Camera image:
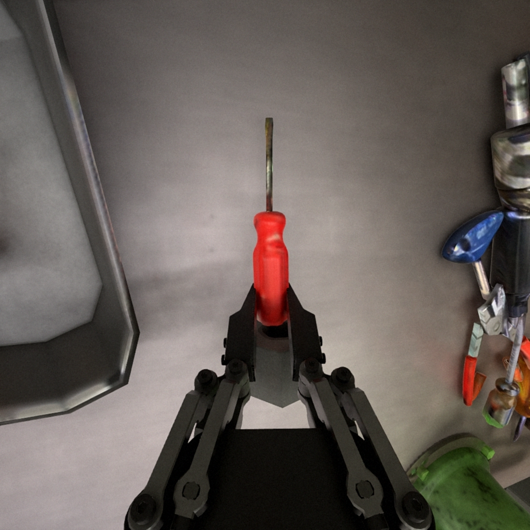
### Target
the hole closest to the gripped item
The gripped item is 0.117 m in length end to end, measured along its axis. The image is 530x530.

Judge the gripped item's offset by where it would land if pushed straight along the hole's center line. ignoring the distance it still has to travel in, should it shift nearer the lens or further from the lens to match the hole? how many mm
further from the lens, 5.7 mm
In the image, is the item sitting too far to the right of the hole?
No
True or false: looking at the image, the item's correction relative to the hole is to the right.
True
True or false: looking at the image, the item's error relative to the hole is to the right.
False
